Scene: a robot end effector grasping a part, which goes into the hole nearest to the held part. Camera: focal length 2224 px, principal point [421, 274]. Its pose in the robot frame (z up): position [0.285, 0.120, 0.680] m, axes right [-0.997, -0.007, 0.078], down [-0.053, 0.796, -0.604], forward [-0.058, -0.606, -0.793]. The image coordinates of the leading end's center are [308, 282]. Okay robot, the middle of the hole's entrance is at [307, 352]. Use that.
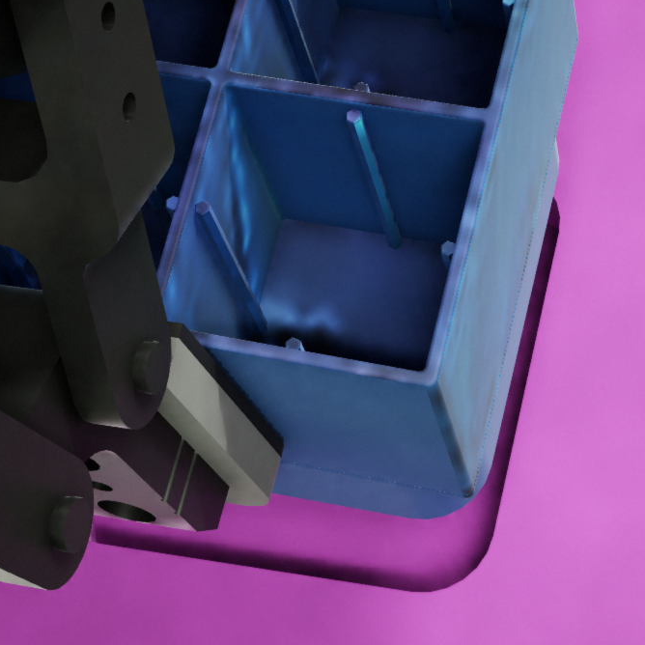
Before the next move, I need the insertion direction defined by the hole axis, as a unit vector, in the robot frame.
[-0.29, -0.19, -0.94]
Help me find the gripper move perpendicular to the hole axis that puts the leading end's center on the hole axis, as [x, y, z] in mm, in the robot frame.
[1.9, 6.0, -1.8]
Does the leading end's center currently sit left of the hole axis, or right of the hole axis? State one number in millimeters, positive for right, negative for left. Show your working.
Leading end at [308, 282], hole at [307, 352]
Gap along the axis ≈ 8.2 mm
Pushed straight in, it lands at [324, 308]
Its miss has a component of 15.8 px right
Scale that way ≈ 7.31 px/mm
Offset = 15.8 / 7.31 = 2.2 mm
Answer: 2.2
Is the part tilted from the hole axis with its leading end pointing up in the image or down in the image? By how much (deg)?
1 degree up
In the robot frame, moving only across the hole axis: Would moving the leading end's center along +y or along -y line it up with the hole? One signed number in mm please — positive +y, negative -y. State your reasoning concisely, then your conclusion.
Move right ≈ -2.2 mm, along [-0.96, 0.04, 0.29]
Move down in the image ≈ 6.2 mm, along [-0.02, 0.98, -0.20]
y: -2.2 × 0.04 + 6.2 × 0.98 = 6.0 mm
Answer: 6.0
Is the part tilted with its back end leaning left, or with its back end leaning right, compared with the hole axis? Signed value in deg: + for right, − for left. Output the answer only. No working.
5
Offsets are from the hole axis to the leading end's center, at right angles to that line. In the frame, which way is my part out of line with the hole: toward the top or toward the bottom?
top
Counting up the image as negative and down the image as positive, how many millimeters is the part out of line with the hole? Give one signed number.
-6.2 mm
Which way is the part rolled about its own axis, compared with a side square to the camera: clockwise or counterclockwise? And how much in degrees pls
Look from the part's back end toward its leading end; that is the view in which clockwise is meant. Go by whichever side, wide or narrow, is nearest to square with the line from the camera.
35 degrees clockwise
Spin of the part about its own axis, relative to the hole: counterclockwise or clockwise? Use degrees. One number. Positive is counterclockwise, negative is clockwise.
-1
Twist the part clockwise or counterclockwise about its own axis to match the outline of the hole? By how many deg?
1 degree counterclockwise
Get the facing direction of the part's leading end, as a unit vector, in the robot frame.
[-0.20, -0.22, -0.95]
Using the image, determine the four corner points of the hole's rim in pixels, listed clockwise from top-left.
[158, 134], [571, 174], [478, 602], [39, 534]
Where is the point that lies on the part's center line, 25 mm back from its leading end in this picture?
[271, 197]
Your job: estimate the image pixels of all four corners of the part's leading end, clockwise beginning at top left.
[157, 61], [571, 120], [477, 531], [35, 450]
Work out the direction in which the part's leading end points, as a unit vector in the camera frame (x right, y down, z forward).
[0.13, 0.41, 0.90]
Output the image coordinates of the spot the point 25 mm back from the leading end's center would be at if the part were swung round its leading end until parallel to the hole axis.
[252, 194]
